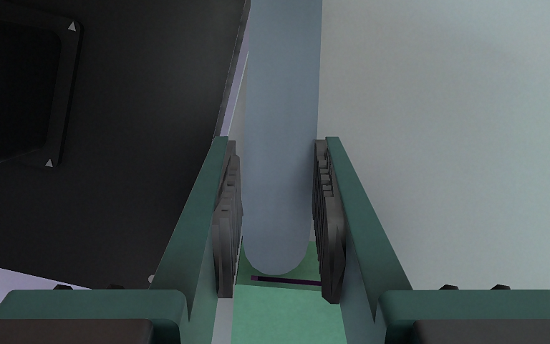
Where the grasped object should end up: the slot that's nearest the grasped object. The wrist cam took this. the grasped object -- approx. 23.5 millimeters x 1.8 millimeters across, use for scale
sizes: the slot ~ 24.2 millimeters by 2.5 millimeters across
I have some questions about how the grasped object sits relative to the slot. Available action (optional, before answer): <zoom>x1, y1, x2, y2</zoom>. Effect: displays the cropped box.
<zoom>100, 24, 420, 344</zoom>
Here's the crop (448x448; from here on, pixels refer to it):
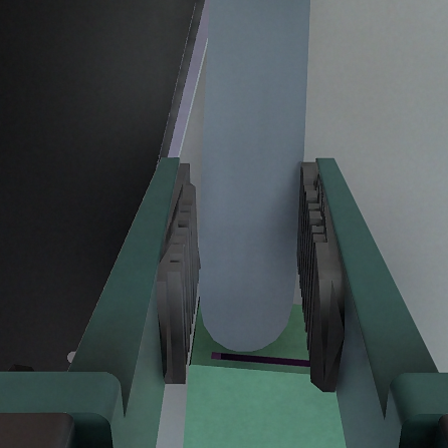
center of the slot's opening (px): (266, 360)
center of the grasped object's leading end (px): (244, 348)
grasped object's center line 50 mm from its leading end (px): (251, 183)
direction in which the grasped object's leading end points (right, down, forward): [-0.03, 0.85, 0.53]
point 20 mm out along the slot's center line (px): (275, 294)
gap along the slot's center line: 3.0 mm
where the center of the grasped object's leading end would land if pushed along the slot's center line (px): (243, 358)
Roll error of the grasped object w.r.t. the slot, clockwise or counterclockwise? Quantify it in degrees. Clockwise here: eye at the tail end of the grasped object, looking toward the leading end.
counterclockwise, 3°
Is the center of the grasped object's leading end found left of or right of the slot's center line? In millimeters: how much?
left, 6.2 mm
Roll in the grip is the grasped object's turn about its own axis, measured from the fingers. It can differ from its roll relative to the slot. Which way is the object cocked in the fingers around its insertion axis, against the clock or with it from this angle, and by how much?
Against the clock, 2°
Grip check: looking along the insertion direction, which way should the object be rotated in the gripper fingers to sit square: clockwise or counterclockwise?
Clockwise
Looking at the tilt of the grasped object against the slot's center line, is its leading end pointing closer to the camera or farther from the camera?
farther
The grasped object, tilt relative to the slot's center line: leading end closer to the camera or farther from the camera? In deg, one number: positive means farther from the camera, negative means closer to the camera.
9
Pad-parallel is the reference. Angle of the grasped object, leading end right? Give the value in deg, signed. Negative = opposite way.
-2
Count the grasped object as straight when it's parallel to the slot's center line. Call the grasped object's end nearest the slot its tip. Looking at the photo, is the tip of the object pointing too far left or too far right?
It's pointing too far right.
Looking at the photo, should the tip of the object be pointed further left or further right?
It should be pointed further left.
